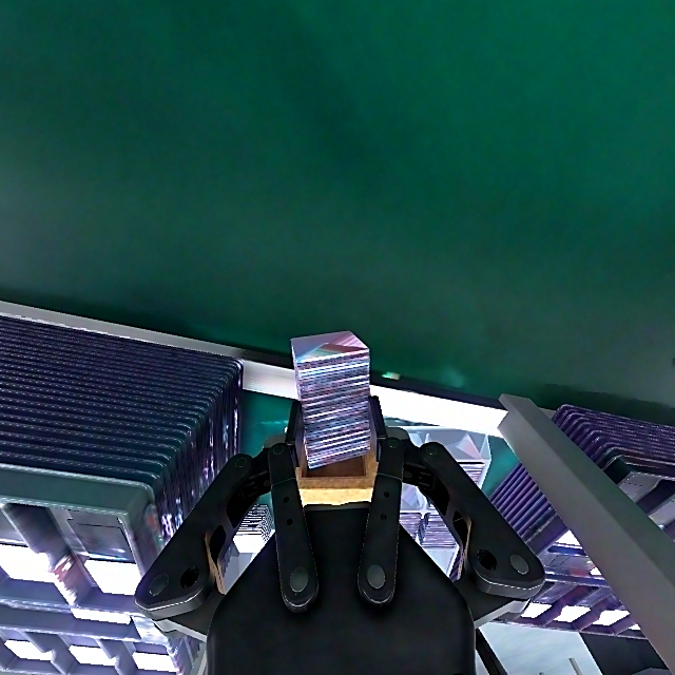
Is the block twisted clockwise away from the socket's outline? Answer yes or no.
No

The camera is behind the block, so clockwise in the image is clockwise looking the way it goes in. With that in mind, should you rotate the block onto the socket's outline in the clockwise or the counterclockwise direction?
Rotate it in the clockwise direction.

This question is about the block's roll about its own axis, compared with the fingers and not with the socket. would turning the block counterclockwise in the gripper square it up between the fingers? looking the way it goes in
no

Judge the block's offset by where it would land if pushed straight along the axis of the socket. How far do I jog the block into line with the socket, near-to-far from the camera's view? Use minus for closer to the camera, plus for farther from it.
-4.6 mm

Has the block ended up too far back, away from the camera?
Yes

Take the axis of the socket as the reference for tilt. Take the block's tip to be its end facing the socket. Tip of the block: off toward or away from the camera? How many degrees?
Toward, 7°

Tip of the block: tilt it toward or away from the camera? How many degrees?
Away, 7°

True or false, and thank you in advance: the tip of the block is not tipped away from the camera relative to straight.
True
